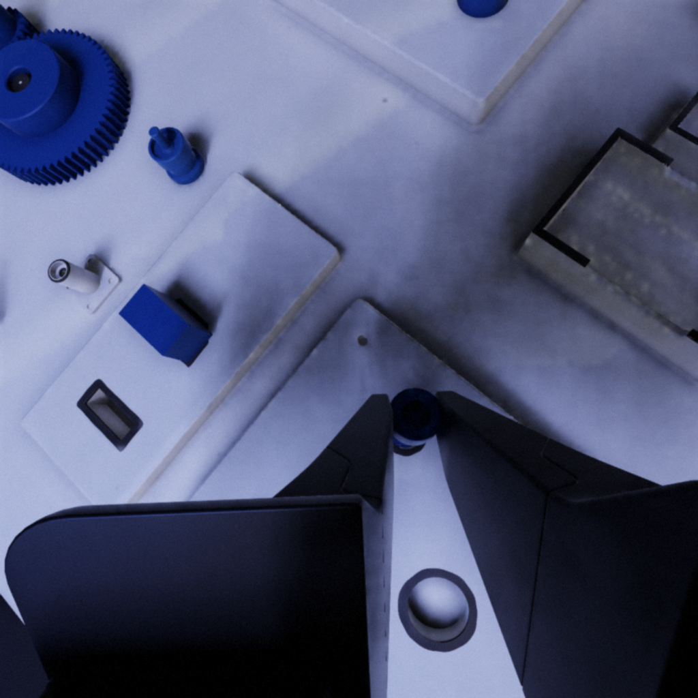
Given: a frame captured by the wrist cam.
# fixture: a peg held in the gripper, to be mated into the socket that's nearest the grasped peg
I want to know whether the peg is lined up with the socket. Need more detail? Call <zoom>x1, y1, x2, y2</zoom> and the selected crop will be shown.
<zoom>360, 380, 460, 480</zoom>
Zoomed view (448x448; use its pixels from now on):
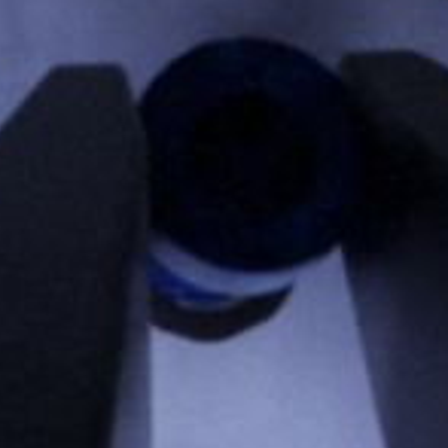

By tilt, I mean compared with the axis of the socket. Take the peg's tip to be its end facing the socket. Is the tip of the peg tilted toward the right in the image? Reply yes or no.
no

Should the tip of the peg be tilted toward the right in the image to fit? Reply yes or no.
yes

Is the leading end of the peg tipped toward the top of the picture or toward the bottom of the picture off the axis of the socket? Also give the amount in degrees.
11.2° down

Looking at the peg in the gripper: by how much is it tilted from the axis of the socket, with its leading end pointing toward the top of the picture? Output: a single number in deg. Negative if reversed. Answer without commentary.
-11.2
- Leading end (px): (199, 244)
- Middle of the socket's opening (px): (206, 244)
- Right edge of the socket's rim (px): (272, 245)
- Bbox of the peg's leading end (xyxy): [137, 182, 262, 307]
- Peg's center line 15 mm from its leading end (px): (220, 205)
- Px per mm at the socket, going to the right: 14.9
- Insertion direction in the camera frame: [0.15, 0.15, 0.98]
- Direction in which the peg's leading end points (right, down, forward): [0.04, 0.34, 0.94]

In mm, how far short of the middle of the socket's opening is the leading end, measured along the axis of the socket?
Unclear from nearly end-on: probably 0 to 7 mm. A look from the side would help.
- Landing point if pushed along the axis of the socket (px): (200, 242)
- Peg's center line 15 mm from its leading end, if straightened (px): (194, 255)
